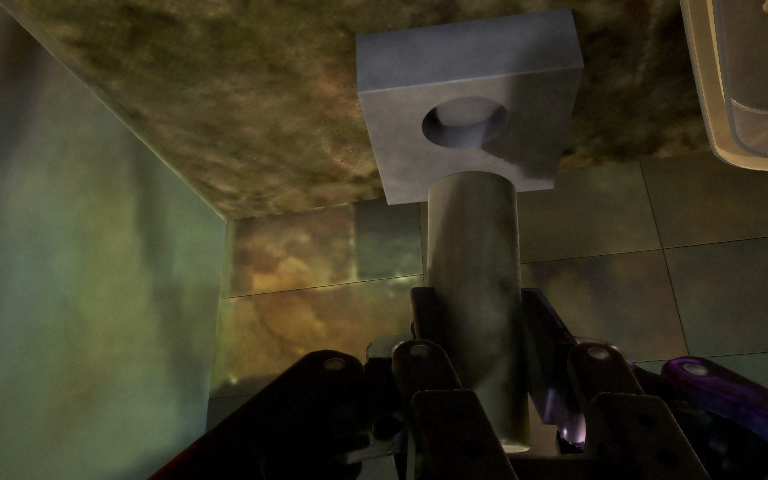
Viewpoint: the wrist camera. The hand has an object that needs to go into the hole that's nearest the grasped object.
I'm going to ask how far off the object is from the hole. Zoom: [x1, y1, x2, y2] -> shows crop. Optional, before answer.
[290, 0, 760, 470]
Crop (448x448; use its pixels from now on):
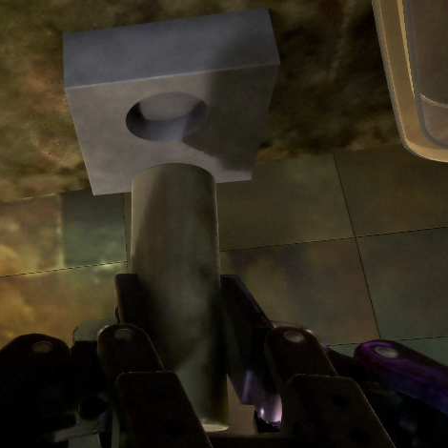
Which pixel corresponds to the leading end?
x=173, y=183
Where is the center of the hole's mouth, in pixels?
x=166, y=118
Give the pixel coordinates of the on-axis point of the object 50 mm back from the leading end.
x=176, y=329
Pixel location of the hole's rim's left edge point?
x=125, y=124
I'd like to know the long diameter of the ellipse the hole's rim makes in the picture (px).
83 px
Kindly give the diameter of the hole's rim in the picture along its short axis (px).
48 px
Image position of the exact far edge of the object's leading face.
x=175, y=202
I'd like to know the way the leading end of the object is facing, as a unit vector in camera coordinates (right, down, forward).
[0.05, -0.90, 0.42]
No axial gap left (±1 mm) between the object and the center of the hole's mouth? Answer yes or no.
no
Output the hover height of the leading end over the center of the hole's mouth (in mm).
31.0 mm
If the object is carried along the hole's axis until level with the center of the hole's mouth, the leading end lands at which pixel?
x=164, y=108
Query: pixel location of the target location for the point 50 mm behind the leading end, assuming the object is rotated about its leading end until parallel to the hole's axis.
x=190, y=329
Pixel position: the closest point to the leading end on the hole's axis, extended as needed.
x=175, y=191
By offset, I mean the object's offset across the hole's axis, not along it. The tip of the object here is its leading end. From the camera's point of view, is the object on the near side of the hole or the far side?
The near side.
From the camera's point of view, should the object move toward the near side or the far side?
Toward the far side.
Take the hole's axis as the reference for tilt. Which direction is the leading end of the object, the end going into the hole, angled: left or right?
right
